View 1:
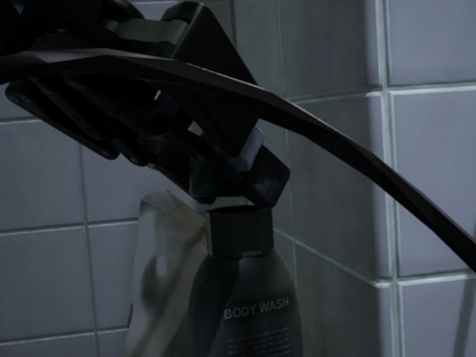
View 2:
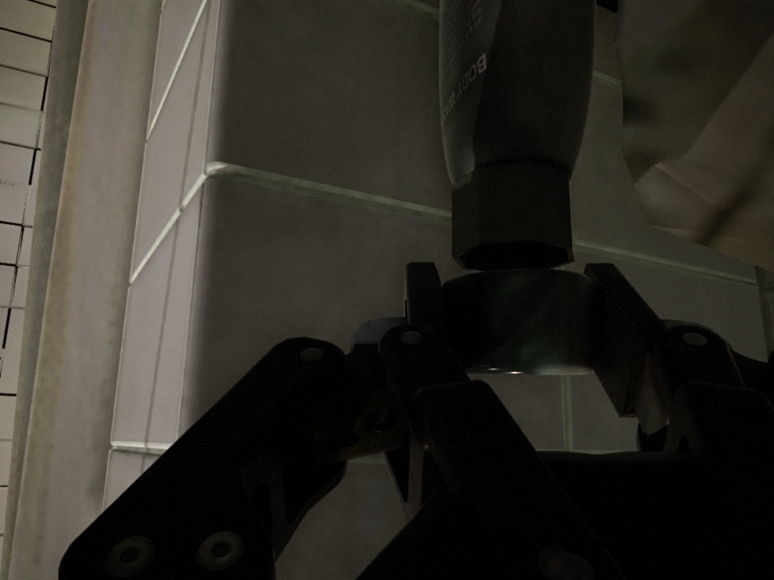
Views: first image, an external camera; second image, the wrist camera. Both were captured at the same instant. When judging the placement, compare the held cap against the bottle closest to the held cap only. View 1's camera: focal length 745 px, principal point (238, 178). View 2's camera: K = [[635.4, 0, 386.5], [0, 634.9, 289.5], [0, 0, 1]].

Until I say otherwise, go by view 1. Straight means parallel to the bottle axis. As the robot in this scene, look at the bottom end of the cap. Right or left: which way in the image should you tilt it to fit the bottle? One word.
right
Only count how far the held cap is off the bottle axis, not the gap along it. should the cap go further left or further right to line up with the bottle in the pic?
further right
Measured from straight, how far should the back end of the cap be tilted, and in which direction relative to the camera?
5°, toward the camera
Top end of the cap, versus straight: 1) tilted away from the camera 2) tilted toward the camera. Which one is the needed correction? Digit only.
2
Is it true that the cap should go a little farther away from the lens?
Yes
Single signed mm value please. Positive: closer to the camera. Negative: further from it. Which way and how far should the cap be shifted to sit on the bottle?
-4.3
